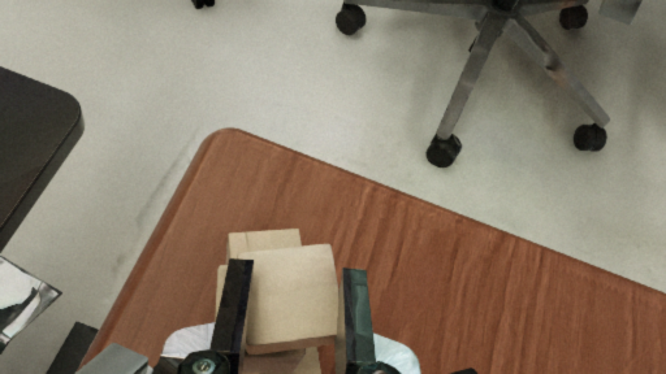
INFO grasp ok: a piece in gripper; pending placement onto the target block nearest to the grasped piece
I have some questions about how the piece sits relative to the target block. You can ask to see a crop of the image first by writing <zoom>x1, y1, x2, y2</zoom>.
<zoom>190, 154, 410, 374</zoom>
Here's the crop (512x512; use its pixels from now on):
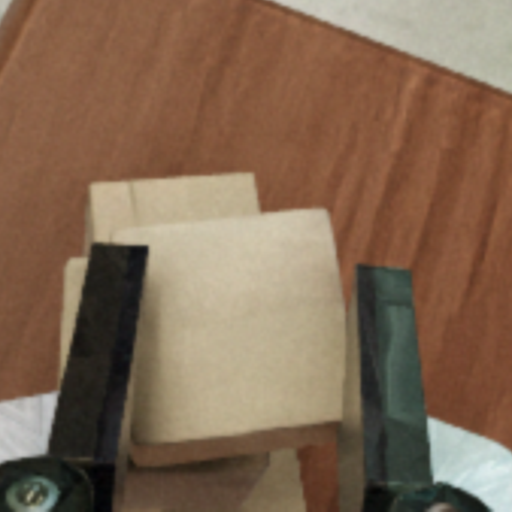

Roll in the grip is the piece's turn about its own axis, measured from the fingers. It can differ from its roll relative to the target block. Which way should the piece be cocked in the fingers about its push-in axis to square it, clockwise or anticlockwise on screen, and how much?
clockwise, 12°

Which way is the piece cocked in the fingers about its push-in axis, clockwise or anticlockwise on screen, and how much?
anticlockwise, 12°

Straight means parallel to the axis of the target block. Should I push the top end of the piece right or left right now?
Right

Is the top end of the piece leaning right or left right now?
Left

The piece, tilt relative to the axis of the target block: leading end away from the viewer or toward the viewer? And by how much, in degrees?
3 degrees away

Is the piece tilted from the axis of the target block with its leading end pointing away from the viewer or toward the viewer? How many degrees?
3 degrees away

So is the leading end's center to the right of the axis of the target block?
Yes

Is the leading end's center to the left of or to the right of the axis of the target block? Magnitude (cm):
0.76 cm right

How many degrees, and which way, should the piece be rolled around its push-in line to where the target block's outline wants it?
7° clockwise.

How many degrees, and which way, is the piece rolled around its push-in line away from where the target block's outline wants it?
7° counterclockwise.

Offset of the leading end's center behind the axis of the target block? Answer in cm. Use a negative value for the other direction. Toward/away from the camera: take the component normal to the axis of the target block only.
0.30

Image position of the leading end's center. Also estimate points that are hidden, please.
(228, 350)

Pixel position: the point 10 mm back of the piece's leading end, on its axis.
(231, 329)

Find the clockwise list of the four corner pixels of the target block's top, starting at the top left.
(64, 254), (267, 260), (272, 470), (54, 471)

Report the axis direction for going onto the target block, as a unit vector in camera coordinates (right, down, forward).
[-0.20, 0.47, 0.86]

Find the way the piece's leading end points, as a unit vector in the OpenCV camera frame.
[-0.11, 0.46, 0.88]

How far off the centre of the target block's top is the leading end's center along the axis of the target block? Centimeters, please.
0.47 cm

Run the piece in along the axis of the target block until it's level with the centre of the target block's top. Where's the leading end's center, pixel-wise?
(223, 360)

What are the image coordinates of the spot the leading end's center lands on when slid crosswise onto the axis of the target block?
(169, 350)
